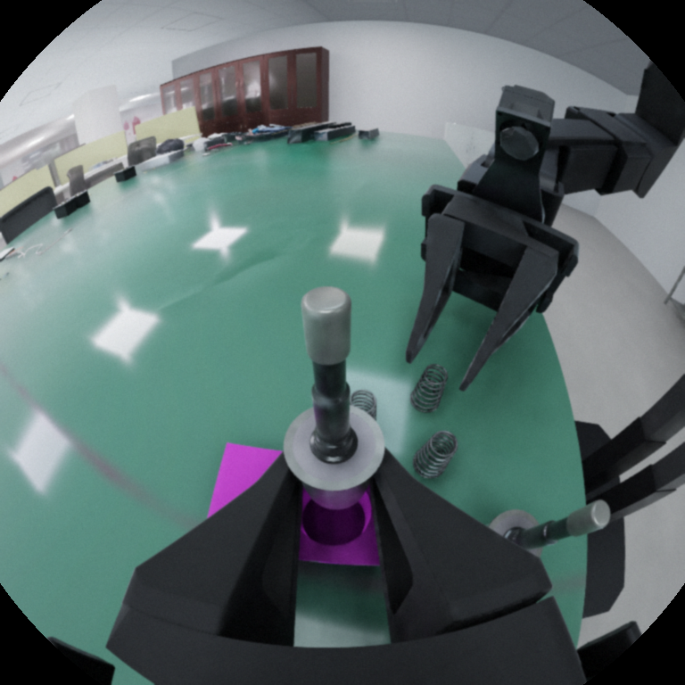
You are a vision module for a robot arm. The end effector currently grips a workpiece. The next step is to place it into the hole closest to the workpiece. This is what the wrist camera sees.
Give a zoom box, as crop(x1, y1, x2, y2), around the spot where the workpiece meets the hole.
crop(130, 290, 500, 660)
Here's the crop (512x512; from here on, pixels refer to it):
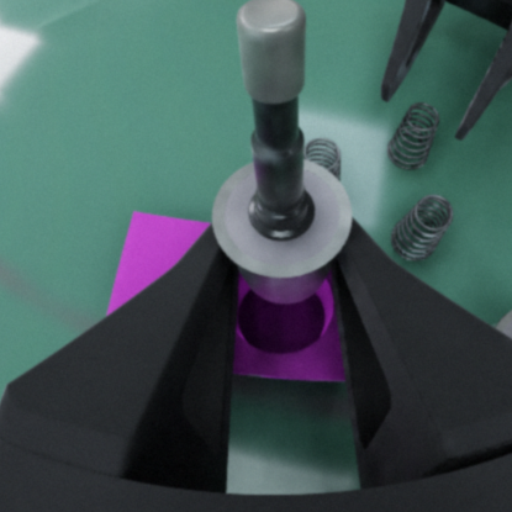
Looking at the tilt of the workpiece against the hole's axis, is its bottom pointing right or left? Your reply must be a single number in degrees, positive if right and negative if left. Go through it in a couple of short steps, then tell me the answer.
Bottom at x=285, y=264
50 mm back along its center line: x=278, y=167
If it were straight, that would be at x=284, y=186
The difference has a component of 6.0 px left
At about 5.58 px/mm, that's 6.0 / 5.58 = 1.1 mm
Its top leans asin(1.1 / 50) = 1° that way, so its bottom points right
Final answer: 1
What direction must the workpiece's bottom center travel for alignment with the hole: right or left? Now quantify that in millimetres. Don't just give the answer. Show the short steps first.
Bottom at x=285, y=264, hole at x=280, y=303
Gap along the axis ≈ 2.0 mm
Pushed straight in, it lands at x=285, y=266
Its miss has a component of 4.3 px right
Scale that way ≈ 3.53 px/mm
Offset = 4.3 / 3.53 = 1.2 mm
Final answer: 1.2 mm left
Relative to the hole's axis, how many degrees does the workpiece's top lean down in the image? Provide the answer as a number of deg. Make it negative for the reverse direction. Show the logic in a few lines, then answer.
Bottom at x=285, y=264
50 mm back along its center line: x=278, y=167
If it were straight, that would be at x=284, y=186
The difference has a component of 19.7 px up in the image
At about 4.84 px/mm, that's 19.7 / 4.84 = 4.1 mm
Its top leans asin(4.1 / 50) = 5° that way, so its bottom points down in the image
Final answer: -5
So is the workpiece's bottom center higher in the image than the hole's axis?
yes
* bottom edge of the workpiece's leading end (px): x=284, y=304
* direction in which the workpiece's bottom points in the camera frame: [0.01, 0.75, 0.67]
